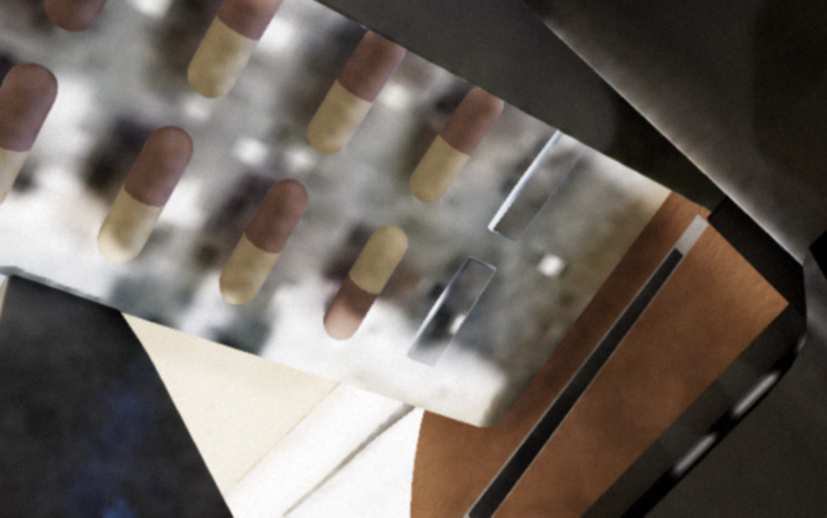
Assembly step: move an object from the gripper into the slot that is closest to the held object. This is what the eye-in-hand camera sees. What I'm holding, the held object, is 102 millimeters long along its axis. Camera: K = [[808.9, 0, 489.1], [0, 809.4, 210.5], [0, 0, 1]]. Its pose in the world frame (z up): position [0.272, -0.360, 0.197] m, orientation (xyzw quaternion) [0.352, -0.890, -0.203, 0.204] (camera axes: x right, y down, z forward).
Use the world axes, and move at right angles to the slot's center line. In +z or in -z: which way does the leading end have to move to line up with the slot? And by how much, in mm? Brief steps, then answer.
Move down in the image ≈ 16.6 mm, along [-0.17, 0.87, 0.46]
Move away from the camera ≈ -2.9 mm, along [-0.09, 0.45, -0.89]
z: 16.6 × 0.46 + -2.9 × -0.89 = 10.2 mm
Answer: 10.2 mm +z
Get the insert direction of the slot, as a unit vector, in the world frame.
[-0.98, -0.20, 0.00]
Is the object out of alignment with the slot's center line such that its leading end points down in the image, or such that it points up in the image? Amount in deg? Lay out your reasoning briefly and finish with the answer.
Leading end at (590, 297)
50 mm back along its center line: (335, 178)
If it were straight, that would be at (329, 172)
The difference has a component of 5.1 px down in the image
At about 7.17 px/mm, that's 5.1 / 7.17 = 0.7 mm
Its rear end leans asin(0.7 / 50) = 1° that way, so its leading end points up in the image
Answer: 1° up
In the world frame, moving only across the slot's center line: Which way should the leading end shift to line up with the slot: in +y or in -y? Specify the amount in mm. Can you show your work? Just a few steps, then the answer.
Move down in the image ≈ 16.6 mm, along [-0.17, 0.87, 0.46]
Move away from the camera ≈ -2.9 mm, along [-0.09, 0.45, -0.89]
y: 16.6 × 0.87 + -2.9 × 0.45 = 13.1 mm
Answer: 13.1 mm +y
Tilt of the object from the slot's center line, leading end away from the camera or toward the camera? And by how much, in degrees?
4° away
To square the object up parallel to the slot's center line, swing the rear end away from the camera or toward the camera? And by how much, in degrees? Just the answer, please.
4° away
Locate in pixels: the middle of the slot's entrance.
(571, 398)
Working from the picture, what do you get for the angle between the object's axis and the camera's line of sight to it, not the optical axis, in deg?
50
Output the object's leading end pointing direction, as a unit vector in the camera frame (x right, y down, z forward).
[0.77, 0.38, 0.51]
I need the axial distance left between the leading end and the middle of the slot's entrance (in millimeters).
2.2
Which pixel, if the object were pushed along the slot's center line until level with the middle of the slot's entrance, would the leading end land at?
(600, 302)
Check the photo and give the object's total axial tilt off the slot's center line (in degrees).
4
